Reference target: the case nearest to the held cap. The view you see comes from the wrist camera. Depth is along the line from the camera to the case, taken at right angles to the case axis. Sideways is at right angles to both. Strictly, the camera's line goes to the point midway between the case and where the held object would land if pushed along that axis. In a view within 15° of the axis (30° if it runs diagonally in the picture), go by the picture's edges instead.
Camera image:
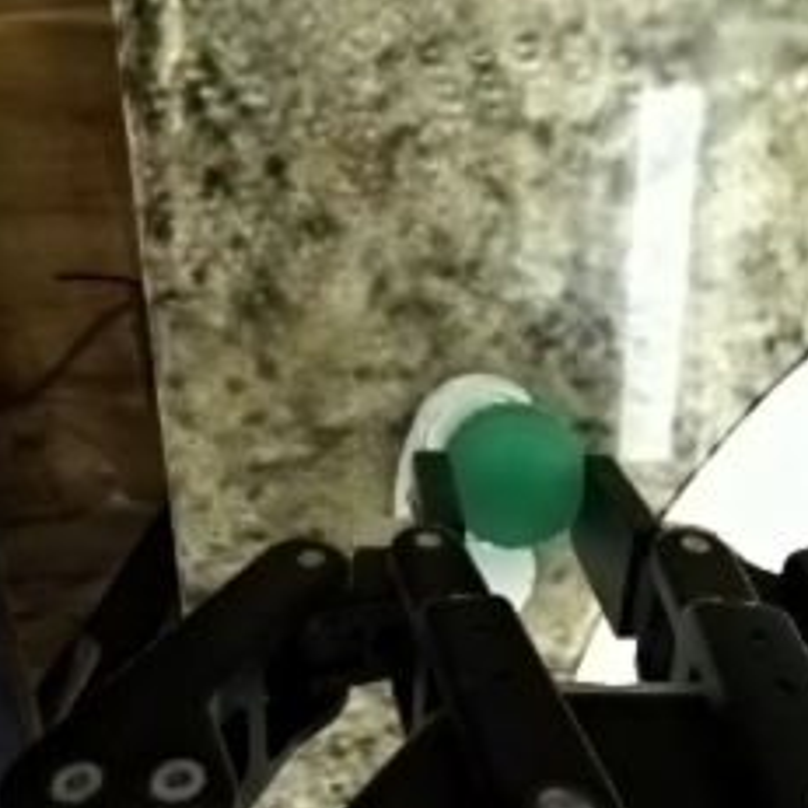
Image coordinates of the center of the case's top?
(480, 448)
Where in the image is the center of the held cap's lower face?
(509, 471)
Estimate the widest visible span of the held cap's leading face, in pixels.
148 px
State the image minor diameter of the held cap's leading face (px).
140 px
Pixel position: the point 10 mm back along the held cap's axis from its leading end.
(515, 485)
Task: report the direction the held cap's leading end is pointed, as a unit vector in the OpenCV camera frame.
[0.04, -0.21, 0.98]
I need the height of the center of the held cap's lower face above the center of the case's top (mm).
5.8 mm
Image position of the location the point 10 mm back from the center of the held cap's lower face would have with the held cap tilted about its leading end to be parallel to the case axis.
(516, 489)
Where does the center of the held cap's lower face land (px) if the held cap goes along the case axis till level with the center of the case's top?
(506, 462)
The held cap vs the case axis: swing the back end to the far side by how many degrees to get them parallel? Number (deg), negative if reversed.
6
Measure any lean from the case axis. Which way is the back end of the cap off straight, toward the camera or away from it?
Toward the camera, by 6°.
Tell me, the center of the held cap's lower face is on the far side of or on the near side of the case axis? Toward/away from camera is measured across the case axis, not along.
far side
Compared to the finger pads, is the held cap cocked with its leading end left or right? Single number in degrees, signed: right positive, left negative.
3
